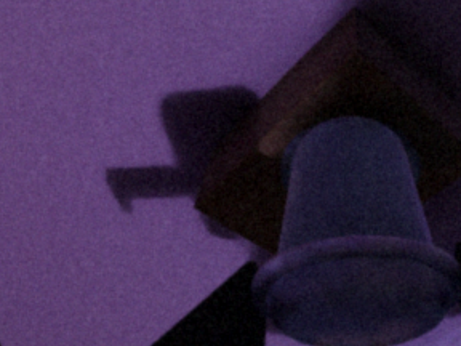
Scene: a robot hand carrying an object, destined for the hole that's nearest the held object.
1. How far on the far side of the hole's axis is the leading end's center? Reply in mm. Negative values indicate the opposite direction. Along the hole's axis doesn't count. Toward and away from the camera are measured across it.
-11.6
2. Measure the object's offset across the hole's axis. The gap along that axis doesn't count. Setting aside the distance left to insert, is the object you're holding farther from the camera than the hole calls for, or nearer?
Nearer
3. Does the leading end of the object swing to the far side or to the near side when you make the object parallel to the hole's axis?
Far side
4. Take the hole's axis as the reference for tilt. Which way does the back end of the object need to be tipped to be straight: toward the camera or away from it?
The back end needs to be tipped toward the camera.
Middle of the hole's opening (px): (350, 174)
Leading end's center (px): (350, 153)
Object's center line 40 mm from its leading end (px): (359, 316)
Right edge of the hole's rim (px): (411, 172)
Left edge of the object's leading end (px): (297, 155)
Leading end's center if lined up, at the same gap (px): (351, 189)
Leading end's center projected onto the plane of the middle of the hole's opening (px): (349, 138)
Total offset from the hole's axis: 11.6 mm
